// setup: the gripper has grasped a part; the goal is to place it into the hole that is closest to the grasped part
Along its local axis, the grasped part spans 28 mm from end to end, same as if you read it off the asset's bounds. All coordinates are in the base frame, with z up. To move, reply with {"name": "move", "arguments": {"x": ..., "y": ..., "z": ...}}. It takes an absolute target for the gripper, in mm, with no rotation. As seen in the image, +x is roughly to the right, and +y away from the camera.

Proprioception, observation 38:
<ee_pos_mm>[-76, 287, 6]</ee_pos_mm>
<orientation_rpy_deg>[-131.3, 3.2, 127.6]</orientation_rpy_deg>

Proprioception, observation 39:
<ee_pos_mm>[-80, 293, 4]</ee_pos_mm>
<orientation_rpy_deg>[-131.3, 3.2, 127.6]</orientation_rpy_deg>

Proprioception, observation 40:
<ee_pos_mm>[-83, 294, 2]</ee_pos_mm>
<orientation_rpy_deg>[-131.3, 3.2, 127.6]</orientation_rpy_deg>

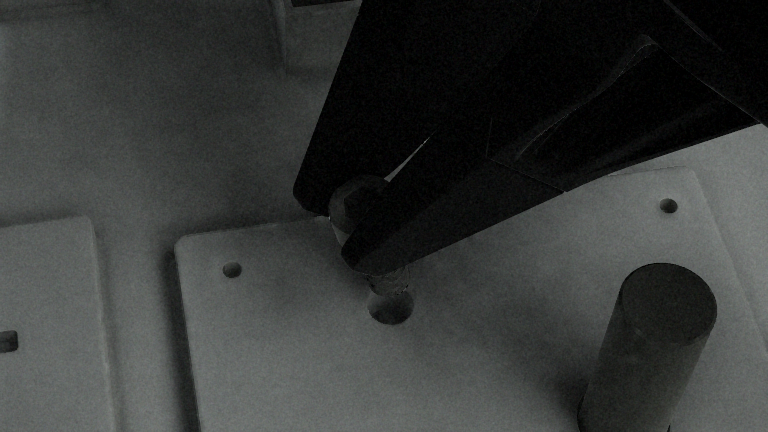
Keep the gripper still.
{"name": "move", "arguments": {"x": -83, "y": 294, "z": 2}}
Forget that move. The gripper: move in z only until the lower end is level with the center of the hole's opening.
{"name": "move", "arguments": {"x": -83, "y": 294, "z": -4}}
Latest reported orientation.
[-131.3, 3.2, 127.6]
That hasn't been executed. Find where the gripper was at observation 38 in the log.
[-76, 287, 6]
